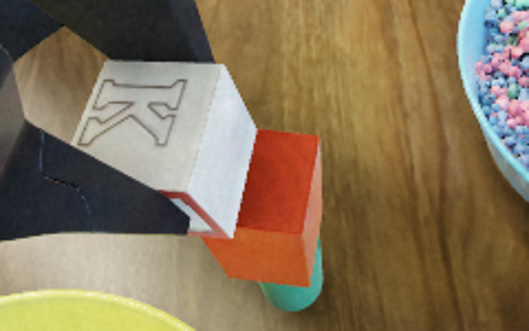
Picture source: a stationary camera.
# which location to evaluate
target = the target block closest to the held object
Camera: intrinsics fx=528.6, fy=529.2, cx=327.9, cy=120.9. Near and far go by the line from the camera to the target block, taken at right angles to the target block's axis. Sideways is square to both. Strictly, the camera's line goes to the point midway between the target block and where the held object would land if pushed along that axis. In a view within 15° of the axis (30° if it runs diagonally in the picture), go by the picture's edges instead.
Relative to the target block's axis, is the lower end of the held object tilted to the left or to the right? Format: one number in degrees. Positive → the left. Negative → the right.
-7

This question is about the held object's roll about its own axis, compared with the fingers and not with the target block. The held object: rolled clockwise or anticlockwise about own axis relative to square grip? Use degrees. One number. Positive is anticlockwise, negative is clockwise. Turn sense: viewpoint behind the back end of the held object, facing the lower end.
-1

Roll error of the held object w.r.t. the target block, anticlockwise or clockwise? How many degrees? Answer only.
1° anticlockwise

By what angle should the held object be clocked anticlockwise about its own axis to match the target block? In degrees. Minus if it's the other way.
-1
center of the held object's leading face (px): x=192, y=177
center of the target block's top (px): x=257, y=175
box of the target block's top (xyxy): [187, 120, 320, 237]
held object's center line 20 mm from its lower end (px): x=161, y=141
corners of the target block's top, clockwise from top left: x=216, y=120, x=320, y=134, x=303, y=237, x=187, y=220
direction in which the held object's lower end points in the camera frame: [0.12, 0.49, 0.86]
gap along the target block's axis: 4 mm
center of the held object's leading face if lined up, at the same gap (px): x=255, y=168
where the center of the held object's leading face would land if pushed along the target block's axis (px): x=196, y=184
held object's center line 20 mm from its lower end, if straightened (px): x=173, y=141
